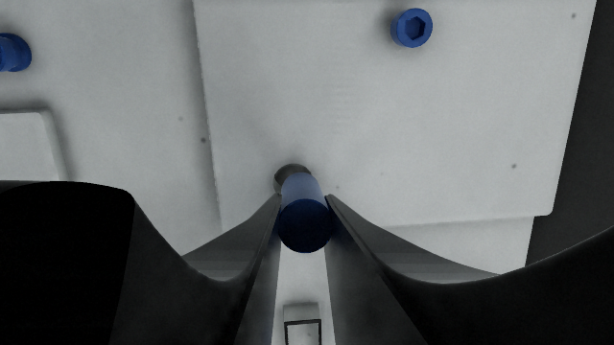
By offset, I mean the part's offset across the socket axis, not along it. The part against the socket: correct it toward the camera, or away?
toward the camera
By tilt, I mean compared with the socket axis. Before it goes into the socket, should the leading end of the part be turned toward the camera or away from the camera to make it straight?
toward
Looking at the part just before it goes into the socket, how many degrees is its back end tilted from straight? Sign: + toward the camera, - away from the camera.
+11°
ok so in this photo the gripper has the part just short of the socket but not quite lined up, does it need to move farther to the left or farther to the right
farther to the left
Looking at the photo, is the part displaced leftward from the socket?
No
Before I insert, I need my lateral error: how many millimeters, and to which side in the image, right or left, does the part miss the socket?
3 mm, right
